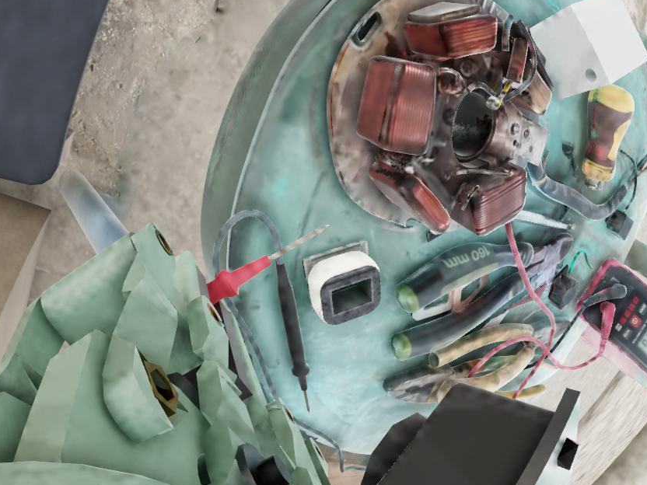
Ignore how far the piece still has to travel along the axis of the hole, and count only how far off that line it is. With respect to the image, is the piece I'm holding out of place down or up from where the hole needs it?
up
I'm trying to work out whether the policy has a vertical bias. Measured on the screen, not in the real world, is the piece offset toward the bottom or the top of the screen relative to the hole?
Top
